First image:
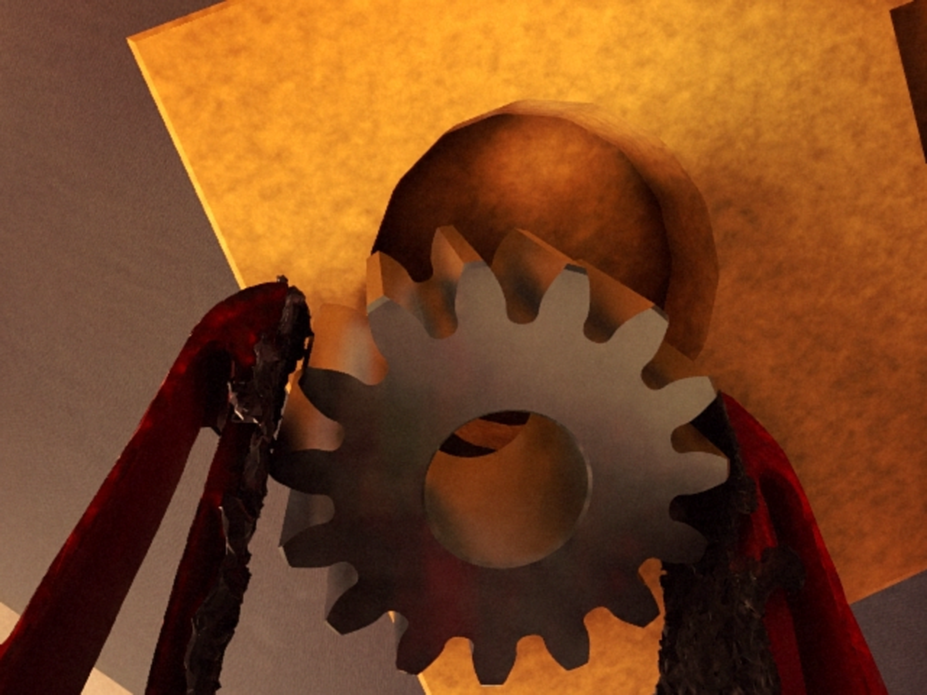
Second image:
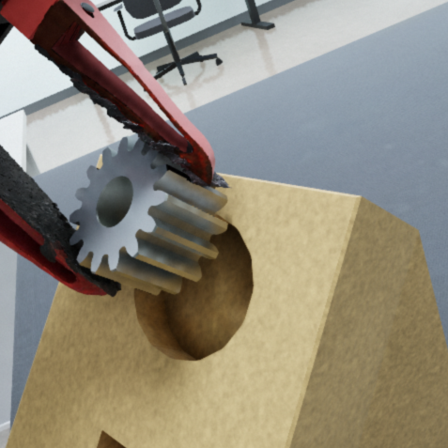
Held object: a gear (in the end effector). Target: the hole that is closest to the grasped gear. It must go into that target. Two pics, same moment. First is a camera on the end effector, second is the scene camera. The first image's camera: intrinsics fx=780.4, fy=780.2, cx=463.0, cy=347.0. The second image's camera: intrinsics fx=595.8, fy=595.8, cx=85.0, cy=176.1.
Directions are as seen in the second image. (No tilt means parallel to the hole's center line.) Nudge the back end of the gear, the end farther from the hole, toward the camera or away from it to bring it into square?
Toward the camera
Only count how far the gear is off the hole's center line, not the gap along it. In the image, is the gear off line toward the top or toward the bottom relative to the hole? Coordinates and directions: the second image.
Toward the top
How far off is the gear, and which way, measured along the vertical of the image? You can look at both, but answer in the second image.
14.6 mm toward the top
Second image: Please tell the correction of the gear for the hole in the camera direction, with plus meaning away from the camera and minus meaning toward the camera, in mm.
-8.7 mm
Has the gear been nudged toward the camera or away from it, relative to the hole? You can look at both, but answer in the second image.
Away from it
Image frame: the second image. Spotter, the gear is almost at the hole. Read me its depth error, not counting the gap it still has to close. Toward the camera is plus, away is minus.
-8.7 mm
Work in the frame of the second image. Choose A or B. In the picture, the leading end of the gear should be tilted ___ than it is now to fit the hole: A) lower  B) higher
B
